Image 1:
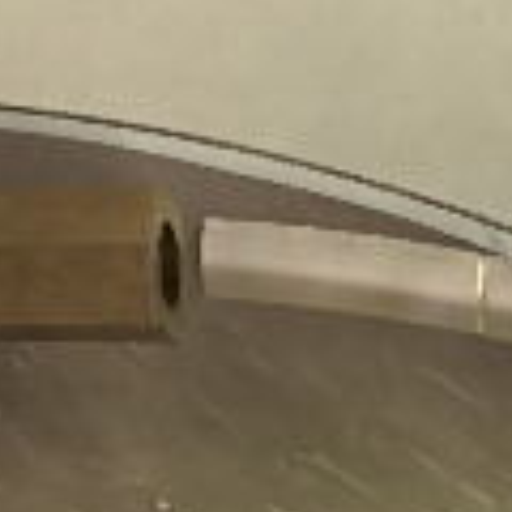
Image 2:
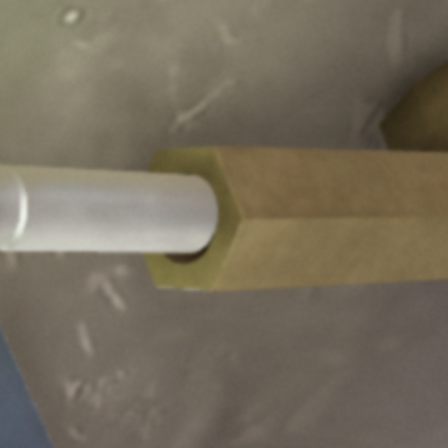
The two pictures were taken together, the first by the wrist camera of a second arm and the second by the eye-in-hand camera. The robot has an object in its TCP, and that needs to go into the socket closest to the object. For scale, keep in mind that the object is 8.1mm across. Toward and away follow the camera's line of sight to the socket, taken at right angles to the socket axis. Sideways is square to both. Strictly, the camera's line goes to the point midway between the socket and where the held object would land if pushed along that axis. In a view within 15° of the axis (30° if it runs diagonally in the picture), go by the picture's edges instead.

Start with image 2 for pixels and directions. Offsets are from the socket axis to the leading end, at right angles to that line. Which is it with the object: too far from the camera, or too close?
Too close to the camera, 6.3 mm.
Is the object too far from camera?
No
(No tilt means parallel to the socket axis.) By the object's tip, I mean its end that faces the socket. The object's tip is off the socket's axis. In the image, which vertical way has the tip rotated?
Down
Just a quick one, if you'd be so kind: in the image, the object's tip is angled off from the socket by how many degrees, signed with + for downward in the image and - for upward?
+2°
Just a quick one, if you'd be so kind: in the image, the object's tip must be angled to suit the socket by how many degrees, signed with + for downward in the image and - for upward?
-2°
